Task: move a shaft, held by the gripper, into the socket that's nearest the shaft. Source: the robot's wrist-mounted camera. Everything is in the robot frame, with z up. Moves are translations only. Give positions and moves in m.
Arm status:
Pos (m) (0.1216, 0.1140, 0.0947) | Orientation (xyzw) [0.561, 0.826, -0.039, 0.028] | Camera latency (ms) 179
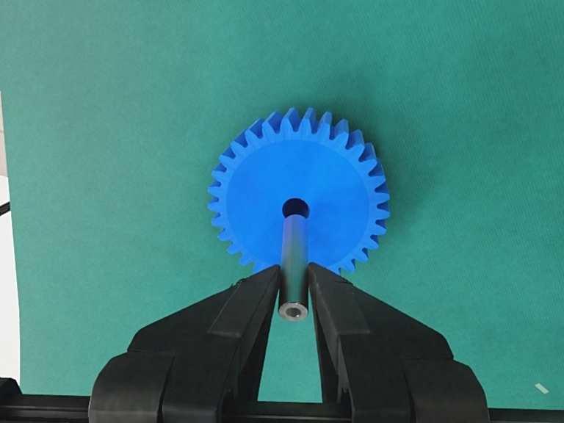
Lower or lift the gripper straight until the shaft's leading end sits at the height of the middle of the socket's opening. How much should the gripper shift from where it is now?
(0.0000, 0.0000, -0.0143)

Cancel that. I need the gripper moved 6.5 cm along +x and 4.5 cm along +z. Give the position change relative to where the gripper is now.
(0.0650, 0.0000, 0.0450)
